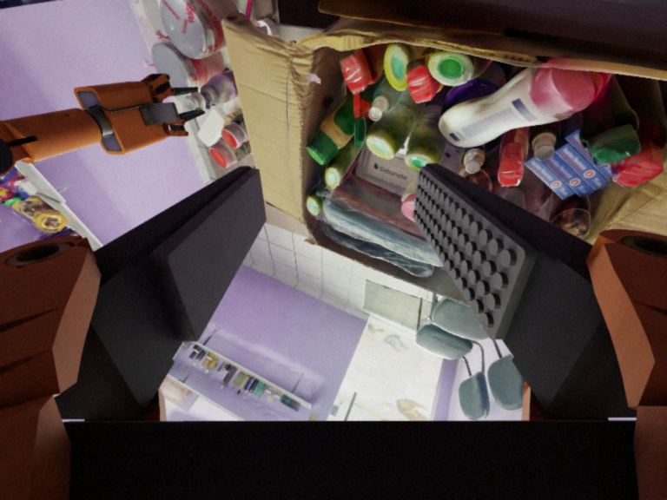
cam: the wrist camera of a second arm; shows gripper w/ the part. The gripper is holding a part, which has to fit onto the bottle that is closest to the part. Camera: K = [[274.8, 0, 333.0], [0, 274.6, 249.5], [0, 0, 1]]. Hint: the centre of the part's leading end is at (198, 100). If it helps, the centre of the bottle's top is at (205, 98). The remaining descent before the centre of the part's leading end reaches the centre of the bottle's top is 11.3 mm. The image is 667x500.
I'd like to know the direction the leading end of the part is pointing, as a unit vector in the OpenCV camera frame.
[0.28, -0.61, 0.74]
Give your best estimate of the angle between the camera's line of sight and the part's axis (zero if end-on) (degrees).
40.9°
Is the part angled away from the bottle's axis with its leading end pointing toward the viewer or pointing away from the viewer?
away
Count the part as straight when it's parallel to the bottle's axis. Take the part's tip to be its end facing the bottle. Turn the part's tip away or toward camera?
toward
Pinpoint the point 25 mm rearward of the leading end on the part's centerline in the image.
(190, 103)
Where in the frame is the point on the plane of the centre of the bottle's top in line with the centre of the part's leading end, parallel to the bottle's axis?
(202, 98)
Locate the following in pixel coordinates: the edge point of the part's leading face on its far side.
(193, 103)
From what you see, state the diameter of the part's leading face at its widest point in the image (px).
20 px
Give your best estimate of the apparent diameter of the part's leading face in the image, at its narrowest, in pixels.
12 px
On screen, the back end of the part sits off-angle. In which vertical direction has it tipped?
Up
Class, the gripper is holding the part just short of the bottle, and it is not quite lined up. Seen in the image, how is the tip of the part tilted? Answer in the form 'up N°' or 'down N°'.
down 4.9°
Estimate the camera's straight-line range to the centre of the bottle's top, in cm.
65.7 cm
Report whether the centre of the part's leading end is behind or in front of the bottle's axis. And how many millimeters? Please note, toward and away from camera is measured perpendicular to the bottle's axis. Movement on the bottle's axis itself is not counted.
Unclear from this view: probably between 4.0 mm behind and 17.0 mm behind. I'd look again from closer, or from another side.
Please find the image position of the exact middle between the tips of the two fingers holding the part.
(196, 100)
